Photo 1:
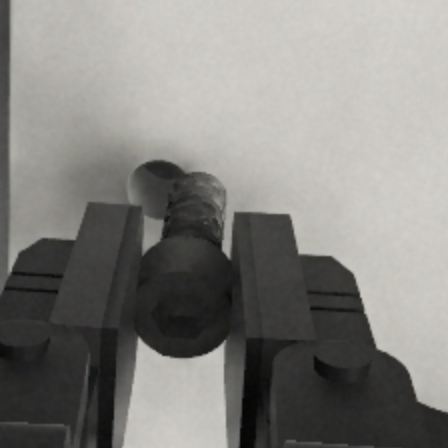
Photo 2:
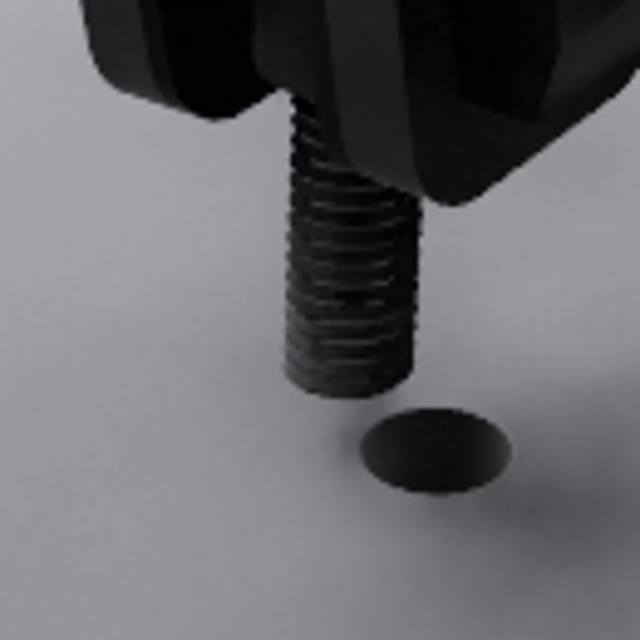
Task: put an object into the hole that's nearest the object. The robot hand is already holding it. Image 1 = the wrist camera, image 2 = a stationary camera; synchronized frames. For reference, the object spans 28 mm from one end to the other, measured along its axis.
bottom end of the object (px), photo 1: [198, 196]
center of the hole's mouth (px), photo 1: [159, 190]
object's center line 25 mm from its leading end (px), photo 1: [183, 302]
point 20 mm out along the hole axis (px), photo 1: [142, 257]
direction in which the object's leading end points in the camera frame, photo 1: [0.09, -0.36, 0.93]
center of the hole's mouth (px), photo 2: [436, 449]
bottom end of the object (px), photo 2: [348, 370]
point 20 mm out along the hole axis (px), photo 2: [439, 157]
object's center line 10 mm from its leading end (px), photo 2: [354, 221]
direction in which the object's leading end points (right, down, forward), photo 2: [-0.04, 0.90, 0.44]
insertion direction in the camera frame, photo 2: [0.01, 0.87, 0.50]
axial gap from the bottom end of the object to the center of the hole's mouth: 4 mm
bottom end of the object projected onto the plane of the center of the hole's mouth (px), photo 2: [348, 425]
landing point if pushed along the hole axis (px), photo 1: [200, 184]

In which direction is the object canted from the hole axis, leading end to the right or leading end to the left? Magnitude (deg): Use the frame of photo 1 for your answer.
left, 1°

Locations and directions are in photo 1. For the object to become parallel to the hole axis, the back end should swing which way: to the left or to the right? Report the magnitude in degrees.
left, 1°

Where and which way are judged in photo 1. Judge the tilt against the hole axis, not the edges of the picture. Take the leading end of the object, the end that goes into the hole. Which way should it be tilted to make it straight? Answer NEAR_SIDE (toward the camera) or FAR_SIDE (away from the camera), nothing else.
FAR_SIDE

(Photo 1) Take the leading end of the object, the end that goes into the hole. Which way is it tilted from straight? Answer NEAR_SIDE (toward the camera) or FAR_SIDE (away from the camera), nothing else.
NEAR_SIDE

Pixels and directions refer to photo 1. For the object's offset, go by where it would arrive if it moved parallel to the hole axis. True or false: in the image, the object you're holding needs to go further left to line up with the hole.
True

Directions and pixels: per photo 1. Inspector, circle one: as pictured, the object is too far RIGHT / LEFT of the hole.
Right

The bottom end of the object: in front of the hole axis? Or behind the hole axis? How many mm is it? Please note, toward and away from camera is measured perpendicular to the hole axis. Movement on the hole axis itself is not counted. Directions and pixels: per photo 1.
in front, 2 mm

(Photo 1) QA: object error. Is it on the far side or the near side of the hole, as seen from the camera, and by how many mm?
Near side, 2 mm
